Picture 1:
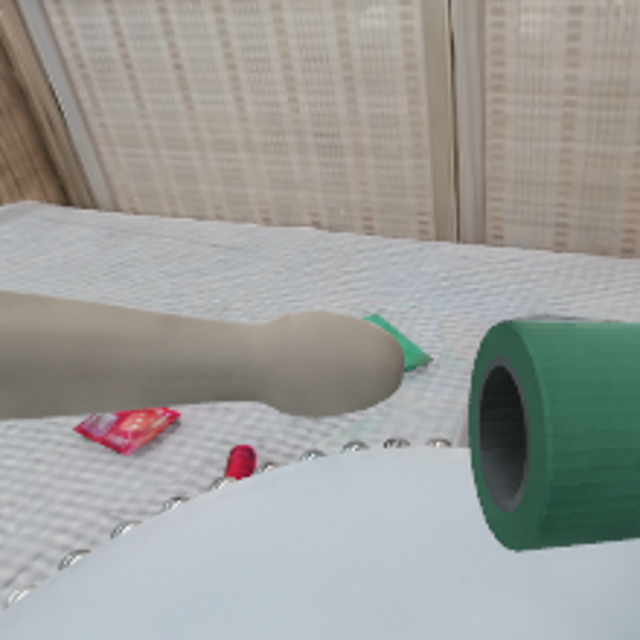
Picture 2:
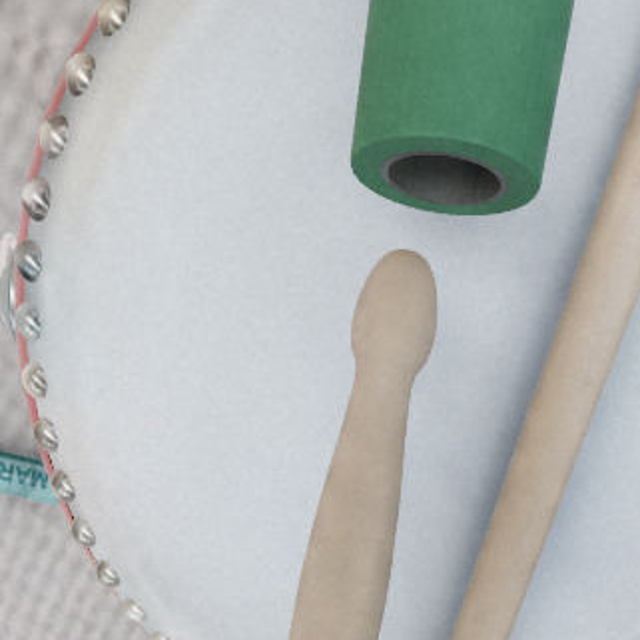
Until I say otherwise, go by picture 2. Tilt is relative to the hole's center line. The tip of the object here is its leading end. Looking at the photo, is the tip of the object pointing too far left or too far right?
It's pointing too far right.
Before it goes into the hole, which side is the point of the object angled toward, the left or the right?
It's angled toward the right.
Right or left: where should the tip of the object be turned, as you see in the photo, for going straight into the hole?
left
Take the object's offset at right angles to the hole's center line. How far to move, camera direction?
8 mm away from the camera.
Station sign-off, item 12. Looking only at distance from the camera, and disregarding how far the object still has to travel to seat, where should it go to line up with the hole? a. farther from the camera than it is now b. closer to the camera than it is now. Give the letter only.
a
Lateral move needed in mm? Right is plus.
4 mm
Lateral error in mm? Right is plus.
-4 mm
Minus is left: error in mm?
-4 mm
